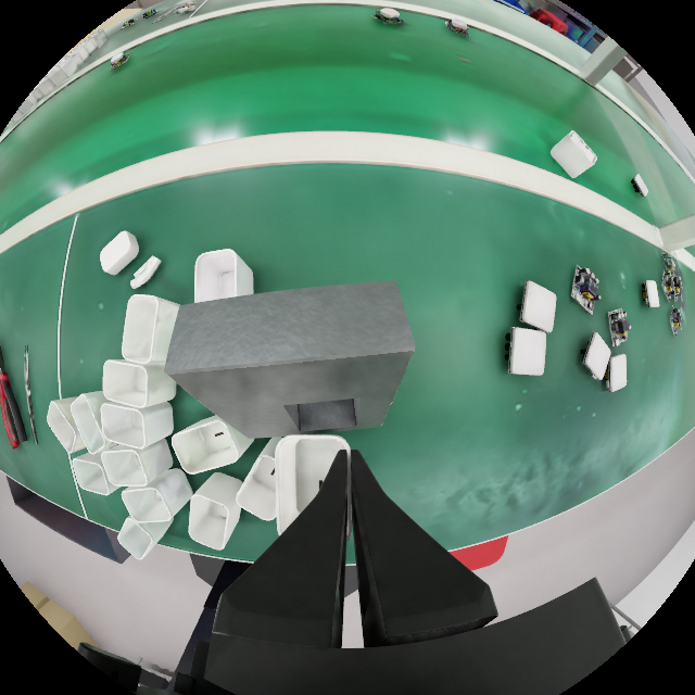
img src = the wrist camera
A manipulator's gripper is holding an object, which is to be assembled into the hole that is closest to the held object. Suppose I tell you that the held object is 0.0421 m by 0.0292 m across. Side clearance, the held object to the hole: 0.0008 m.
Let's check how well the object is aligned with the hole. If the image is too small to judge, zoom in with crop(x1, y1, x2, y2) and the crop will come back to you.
crop(240, 340, 420, 520)
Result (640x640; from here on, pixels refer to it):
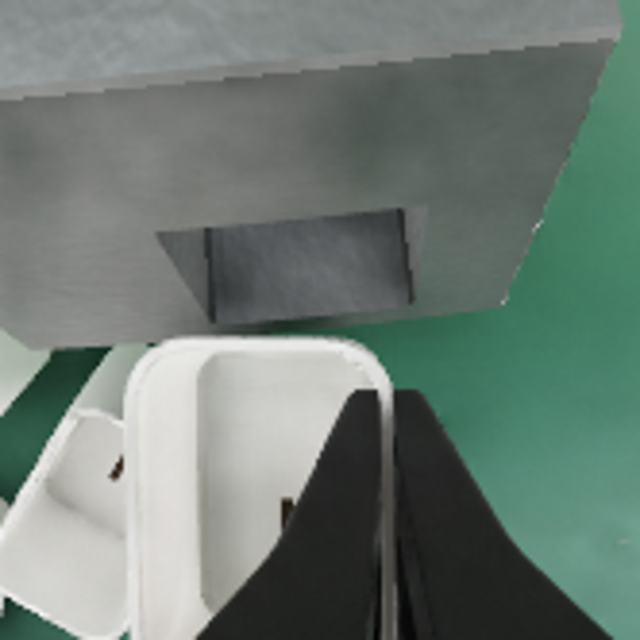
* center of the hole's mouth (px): (303, 276)
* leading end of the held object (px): (273, 337)
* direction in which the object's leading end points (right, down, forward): [-0.02, -0.95, 0.30]
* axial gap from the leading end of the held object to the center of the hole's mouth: 7.9 mm
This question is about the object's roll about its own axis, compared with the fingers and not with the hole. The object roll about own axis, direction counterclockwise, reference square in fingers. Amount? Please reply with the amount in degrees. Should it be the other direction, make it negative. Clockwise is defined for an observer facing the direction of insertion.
0
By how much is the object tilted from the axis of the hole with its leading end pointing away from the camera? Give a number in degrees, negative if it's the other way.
-13
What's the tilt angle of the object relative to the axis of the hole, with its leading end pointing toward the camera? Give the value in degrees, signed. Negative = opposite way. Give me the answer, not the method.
13
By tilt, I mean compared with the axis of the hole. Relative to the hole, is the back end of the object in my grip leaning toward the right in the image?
No
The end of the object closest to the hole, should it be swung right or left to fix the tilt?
It should be swung left.
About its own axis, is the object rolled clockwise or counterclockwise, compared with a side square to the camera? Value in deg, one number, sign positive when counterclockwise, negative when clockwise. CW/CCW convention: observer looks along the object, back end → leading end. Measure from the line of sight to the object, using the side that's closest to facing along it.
5
